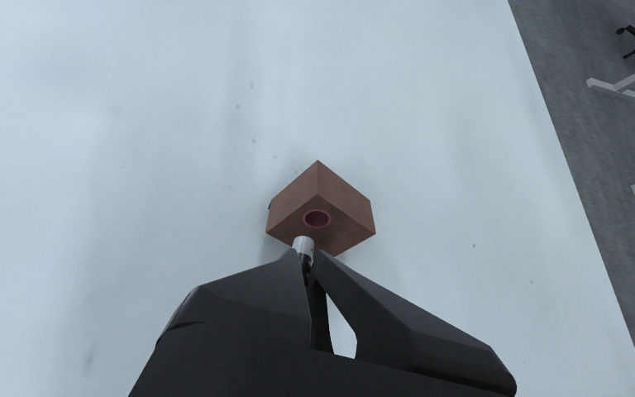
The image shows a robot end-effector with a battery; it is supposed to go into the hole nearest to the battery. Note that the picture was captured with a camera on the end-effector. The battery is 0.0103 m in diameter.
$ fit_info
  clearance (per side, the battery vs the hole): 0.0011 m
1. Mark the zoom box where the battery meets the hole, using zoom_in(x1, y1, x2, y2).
zoom_in(250, 190, 350, 290)
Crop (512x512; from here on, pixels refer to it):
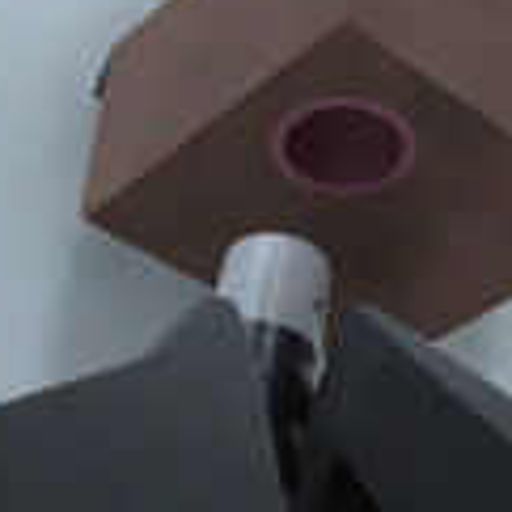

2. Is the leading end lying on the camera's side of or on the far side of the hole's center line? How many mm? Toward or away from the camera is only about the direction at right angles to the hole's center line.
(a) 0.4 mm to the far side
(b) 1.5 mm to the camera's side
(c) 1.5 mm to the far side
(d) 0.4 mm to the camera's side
c

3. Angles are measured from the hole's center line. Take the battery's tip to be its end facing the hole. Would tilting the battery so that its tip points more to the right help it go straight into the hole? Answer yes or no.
no

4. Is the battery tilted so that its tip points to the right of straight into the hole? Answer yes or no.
yes

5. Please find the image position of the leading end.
(279, 258)

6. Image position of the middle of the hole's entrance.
(343, 147)

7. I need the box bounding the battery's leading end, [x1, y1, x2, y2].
[227, 224, 332, 291]

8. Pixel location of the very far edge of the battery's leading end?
(279, 290)

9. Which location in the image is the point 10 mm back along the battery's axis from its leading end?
(263, 347)

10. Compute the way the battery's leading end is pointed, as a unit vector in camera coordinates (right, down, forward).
[0.11, -0.69, 0.72]

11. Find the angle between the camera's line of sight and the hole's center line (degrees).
49

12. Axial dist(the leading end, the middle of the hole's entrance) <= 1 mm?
No

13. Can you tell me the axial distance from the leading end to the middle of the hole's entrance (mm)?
13.1

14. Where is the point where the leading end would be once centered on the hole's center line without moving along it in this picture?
(341, 251)

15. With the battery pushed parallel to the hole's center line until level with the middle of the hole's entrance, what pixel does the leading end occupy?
(286, 155)
